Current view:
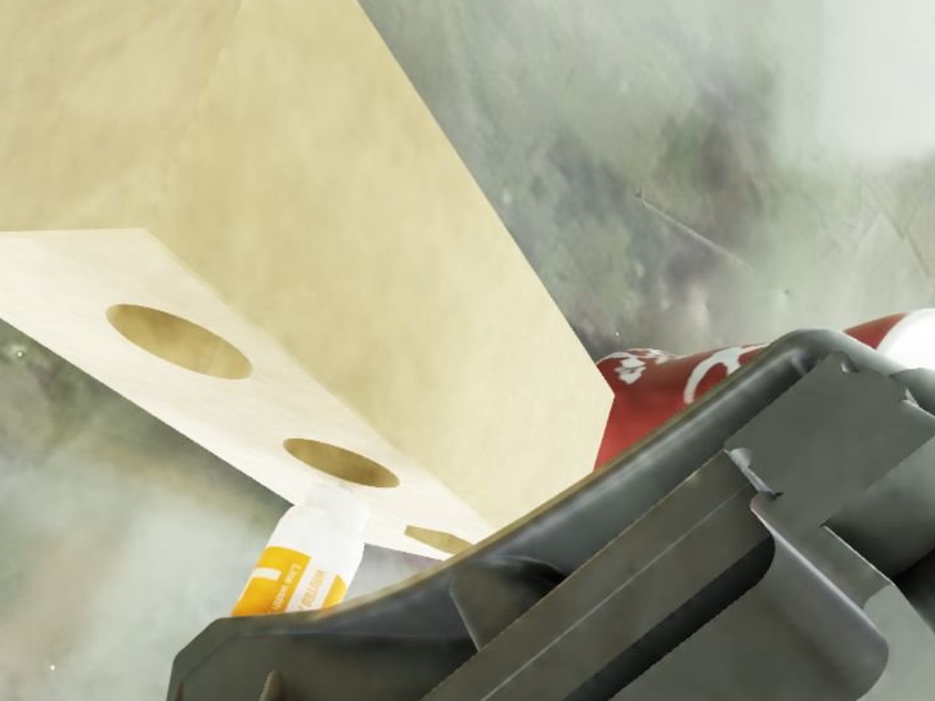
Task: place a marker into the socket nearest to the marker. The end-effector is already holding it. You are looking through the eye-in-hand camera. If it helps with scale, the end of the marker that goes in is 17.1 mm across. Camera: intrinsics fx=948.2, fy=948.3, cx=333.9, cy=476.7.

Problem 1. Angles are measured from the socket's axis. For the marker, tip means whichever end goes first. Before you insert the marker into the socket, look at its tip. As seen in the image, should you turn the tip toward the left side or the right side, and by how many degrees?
The left side, 7 degrees

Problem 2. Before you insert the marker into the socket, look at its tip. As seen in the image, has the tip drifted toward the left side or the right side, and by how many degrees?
The right side, 7 degrees

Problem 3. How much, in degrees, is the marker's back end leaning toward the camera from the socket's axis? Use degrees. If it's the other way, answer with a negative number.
12

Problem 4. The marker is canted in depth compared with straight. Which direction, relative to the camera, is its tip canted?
Away from the camera

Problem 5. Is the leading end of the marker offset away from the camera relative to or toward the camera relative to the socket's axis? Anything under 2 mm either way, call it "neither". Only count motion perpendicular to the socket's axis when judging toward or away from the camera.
Away

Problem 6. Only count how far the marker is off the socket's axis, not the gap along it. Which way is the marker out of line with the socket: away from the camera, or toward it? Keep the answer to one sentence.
It is out of line away from the camera.
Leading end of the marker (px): x=348, y=484
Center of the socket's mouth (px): x=340, y=464
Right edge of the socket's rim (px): x=399, y=484
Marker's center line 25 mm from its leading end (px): x=293, y=595
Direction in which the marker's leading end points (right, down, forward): [0.41, -0.81, 0.42]
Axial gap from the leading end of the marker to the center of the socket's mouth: 0.8 mm
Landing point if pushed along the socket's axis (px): x=349, y=480
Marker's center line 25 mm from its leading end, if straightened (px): x=305, y=606
